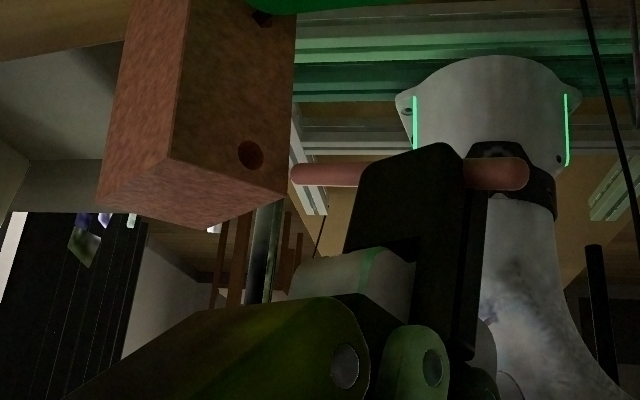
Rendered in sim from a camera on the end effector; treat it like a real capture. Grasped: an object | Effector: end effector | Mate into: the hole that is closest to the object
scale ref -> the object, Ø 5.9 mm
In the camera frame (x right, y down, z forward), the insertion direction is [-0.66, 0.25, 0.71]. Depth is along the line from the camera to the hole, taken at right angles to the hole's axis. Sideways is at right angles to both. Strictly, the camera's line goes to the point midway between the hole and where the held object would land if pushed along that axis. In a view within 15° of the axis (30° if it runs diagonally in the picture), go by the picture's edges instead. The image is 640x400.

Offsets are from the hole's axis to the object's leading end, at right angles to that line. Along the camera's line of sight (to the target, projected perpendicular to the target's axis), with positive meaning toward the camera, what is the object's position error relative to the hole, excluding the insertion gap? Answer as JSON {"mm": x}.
{"mm": -5}
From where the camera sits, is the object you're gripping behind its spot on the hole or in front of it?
Behind
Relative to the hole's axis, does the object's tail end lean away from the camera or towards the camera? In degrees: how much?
9 deg towards
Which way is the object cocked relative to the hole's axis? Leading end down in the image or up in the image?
up
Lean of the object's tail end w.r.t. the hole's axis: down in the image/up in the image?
down
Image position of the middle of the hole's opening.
(251, 155)
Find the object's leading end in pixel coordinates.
(295, 174)
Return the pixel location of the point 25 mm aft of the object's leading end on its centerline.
(361, 174)
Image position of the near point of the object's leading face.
(287, 178)
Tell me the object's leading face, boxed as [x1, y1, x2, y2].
[287, 163, 304, 185]
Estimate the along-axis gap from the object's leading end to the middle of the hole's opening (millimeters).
7
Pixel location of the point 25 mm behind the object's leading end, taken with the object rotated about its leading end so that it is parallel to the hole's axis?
(363, 144)
